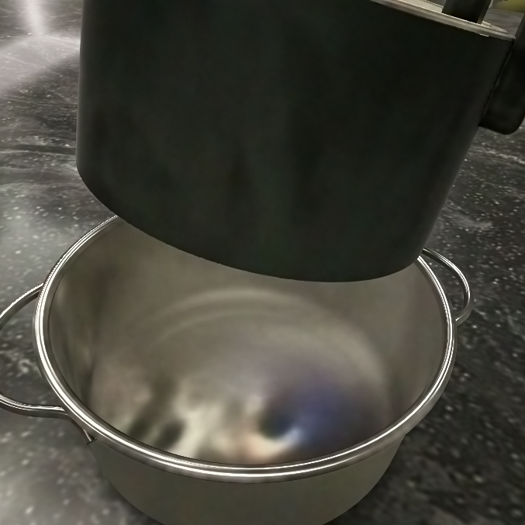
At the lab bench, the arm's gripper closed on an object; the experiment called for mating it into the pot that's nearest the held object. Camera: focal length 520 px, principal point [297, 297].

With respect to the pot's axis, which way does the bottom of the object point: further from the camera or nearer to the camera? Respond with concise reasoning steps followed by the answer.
If it were straight, the object would be seen about 60° from end-on
It's seen about 68° from end-on
Its back end leans 68 - 60 = 8° further from the camera, so its bottom points nearer to the camera
Answer: Nearer
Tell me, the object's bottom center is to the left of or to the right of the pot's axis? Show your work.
Bottom at [261, 183], pot at [254, 289]
Gap along the axis ≈ 36.4 mm
Pushed straight in, it lands at [256, 290]
Its miss has a component of 2.4 px to the right
Scale that way ≈ 3.32 px/mm
Offset = 2.4 / 3.32 = 0.7 mm
Answer: Right
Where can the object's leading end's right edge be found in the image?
[419, 222]
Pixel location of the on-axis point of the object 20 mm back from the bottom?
[281, 105]
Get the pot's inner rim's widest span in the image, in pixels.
401
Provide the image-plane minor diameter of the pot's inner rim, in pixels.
274
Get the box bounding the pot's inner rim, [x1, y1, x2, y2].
[45, 189, 445, 463]
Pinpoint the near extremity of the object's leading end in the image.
[263, 276]
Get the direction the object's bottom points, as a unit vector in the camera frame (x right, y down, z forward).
[-0.27, 0.80, 0.54]
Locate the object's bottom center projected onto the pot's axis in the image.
[258, 182]
